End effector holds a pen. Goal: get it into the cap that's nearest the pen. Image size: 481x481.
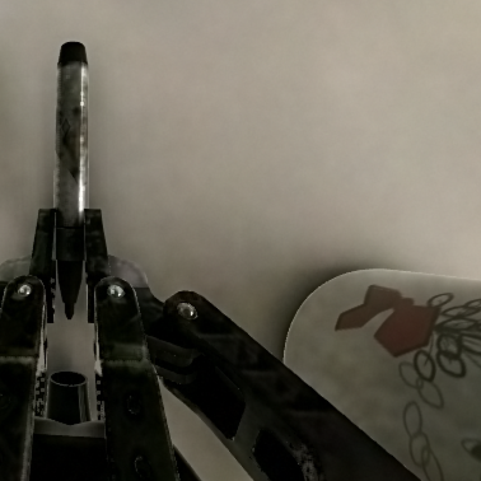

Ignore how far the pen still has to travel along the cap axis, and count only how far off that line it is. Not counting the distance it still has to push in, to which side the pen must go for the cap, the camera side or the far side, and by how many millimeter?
To the far side, 5 mm.
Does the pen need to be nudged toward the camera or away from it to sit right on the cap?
Away from it
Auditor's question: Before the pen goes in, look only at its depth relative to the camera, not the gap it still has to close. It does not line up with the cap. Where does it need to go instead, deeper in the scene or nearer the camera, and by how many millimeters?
Deeper in the scene, 5 mm
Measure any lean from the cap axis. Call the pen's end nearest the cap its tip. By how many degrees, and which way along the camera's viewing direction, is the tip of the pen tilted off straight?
7.5° away from the camera
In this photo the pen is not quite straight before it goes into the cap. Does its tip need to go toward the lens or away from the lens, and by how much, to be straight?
Toward the lens, 7.5°
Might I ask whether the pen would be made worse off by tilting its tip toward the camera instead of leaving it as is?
No
